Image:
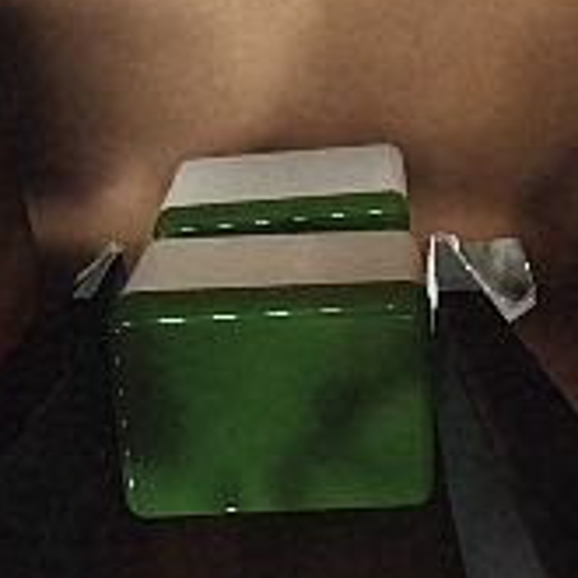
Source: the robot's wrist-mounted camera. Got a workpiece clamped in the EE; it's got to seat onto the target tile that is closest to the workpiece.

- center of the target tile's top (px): (289, 294)
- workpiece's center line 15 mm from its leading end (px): (278, 382)

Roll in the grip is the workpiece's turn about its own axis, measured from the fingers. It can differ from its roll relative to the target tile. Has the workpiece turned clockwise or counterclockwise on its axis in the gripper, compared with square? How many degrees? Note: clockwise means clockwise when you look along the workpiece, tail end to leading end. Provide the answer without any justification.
0.0°
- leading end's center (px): (286, 319)

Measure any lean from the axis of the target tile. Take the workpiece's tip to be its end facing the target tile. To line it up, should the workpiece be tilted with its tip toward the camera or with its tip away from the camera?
Tilt it 11.9° with its tip toward the camera.

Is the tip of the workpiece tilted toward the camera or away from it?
away
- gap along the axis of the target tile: 5.7 mm
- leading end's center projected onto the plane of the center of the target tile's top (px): (289, 293)
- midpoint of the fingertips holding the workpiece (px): (280, 283)
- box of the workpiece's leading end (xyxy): [147, 224, 417, 409]
